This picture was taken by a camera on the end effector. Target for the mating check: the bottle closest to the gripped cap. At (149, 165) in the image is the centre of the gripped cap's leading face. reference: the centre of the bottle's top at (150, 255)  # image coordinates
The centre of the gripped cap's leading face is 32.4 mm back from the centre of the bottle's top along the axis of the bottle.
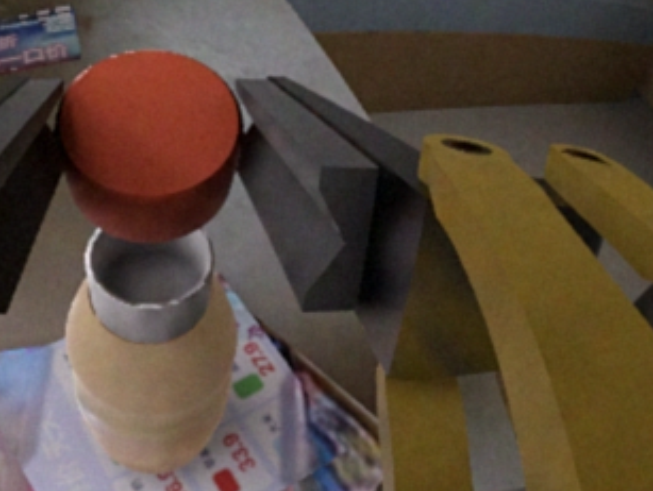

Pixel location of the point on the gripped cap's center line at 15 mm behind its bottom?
(149, 130)
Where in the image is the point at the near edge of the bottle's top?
(151, 311)
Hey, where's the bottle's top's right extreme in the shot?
(215, 254)
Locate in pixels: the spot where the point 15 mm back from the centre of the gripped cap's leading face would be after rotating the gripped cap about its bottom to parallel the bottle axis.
(149, 116)
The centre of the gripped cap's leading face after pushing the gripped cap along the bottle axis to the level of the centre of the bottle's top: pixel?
(151, 248)
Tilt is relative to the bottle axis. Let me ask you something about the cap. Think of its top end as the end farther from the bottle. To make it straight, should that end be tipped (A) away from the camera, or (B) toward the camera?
A
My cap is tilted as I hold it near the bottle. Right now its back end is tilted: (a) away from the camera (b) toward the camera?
b
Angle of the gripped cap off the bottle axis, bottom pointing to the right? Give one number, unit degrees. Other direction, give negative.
0
